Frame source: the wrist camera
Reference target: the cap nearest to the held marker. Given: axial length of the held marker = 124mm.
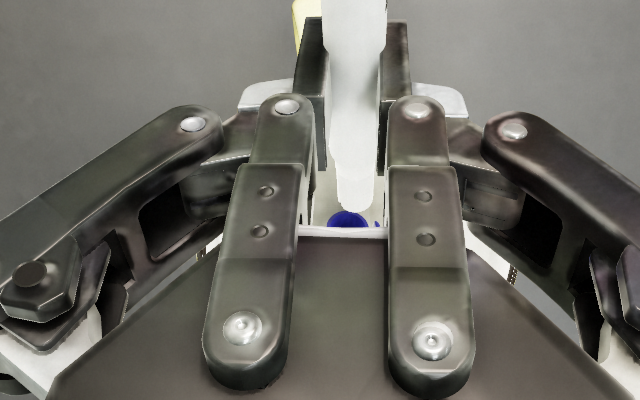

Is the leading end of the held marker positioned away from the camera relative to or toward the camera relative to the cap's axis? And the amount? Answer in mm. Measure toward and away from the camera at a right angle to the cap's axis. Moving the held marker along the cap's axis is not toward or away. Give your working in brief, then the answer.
Leading end at (355, 197), cap at (347, 229)
Gap along the axis ≈ 19.7 mm
Pushed straight in, it lands at (348, 224)
Its miss has a component of 4.5 px away from the camera
Scale that way ≈ 2.41 px/mm
Offset = 4.5 / 2.41 = 1.9 mm
Answer: 1.9 mm away
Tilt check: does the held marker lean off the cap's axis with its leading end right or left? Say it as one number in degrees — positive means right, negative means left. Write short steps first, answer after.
Leading end at (355, 197)
50 mm back along its center line: (354, 104)
If it were straight, that would be at (380, 103)
The difference has a component of 24.2 px left
At about 3.69 px/mm, that's 24.2 / 3.69 = 6.6 mm
Its rear end leans asin(6.6 / 50) = 8° that way, so its leading end points right
Answer: +8
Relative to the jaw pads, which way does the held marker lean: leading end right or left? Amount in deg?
0 degrees
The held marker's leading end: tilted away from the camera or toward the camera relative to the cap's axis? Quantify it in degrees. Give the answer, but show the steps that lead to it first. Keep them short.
If it were straight, the held marker would be seen about 32° from end-on
It's seen about 30° from end-on
Its rear end leans 32 - 30 = 2° toward the camera, so its leading end points away from the camera
Answer: 2 degrees away
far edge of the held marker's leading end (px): (359, 182)
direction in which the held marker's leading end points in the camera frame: [0.05, 0.50, 0.87]
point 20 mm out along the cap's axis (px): (355, 201)
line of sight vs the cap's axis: 29 degrees
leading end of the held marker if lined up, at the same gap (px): (355, 201)
